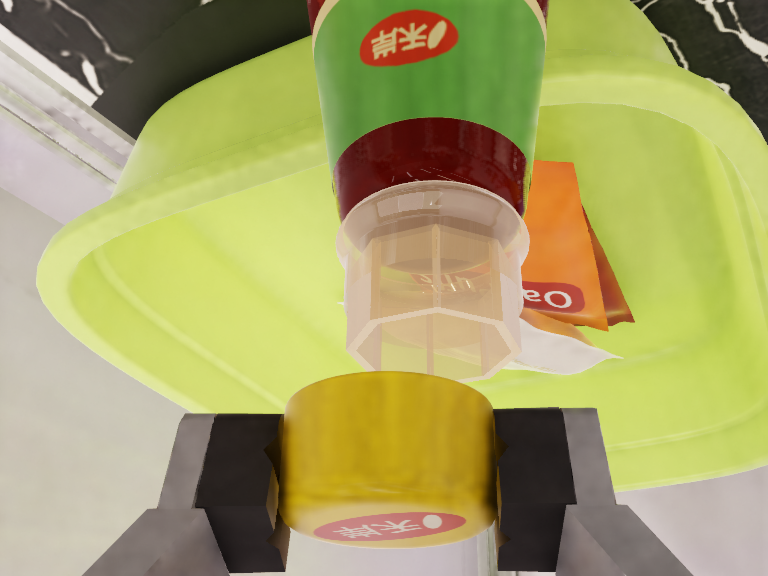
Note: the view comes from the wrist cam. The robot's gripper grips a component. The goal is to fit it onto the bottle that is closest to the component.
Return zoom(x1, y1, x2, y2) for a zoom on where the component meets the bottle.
zoom(190, 166, 600, 576)
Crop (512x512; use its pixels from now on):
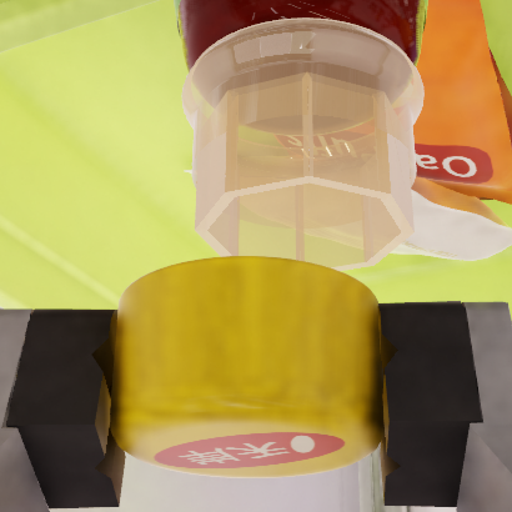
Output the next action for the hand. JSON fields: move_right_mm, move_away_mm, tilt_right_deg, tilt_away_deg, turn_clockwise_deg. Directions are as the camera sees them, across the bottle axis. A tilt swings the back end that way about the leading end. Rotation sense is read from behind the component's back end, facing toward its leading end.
{"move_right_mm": 6.7, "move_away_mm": -6.7, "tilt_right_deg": 0, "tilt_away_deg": -1, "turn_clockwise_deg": 0}
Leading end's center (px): (248, 308)
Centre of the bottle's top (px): (305, 231)
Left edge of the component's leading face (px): (119, 308)
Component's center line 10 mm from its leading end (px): (247, 390)
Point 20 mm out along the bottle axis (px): (308, 397)
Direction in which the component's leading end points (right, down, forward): [0.01, -0.86, 0.50]
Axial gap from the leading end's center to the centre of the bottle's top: 6.9 mm
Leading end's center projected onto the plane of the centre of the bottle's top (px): (249, 256)
